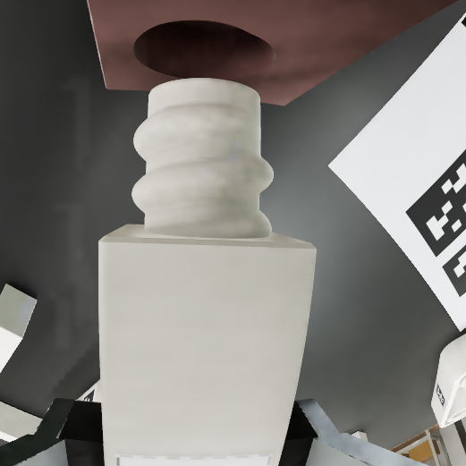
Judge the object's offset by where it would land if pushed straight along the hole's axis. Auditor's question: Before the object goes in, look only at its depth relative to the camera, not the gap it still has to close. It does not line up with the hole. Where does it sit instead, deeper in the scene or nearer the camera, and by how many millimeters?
Deeper in the scene, 2.7 mm

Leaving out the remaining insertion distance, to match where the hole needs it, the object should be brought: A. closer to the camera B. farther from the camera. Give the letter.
A

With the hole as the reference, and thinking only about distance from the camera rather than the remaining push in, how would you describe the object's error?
Further from the camera than the target
